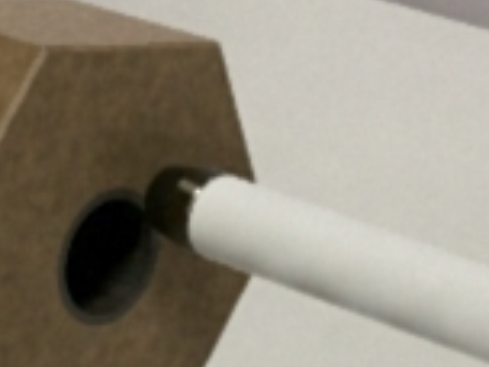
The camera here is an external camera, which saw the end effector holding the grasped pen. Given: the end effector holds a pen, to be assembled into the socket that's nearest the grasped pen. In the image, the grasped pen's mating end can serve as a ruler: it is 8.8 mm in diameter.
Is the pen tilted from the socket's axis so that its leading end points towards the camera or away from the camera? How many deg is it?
1° away
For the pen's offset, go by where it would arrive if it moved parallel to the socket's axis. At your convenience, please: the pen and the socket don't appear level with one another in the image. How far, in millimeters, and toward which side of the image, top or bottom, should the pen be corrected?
Toward the bottom, 7.8 mm
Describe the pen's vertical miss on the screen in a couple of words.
Too far up
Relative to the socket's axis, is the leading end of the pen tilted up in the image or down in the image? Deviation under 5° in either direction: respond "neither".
neither
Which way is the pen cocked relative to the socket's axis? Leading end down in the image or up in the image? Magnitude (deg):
1° up
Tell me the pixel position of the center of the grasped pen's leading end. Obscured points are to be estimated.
(155,193)
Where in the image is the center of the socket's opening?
(109,257)
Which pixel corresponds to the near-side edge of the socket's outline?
(70,244)
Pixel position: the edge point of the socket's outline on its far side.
(147,269)
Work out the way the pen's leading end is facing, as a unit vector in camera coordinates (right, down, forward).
[-0.76, -0.27, 0.60]
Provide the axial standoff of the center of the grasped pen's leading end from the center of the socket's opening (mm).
3.4
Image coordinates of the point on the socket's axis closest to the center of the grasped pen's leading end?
(132,265)
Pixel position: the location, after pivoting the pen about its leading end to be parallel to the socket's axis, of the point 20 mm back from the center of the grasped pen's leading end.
(300,242)
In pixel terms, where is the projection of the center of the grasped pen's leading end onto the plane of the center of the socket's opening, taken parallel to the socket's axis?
(132,185)
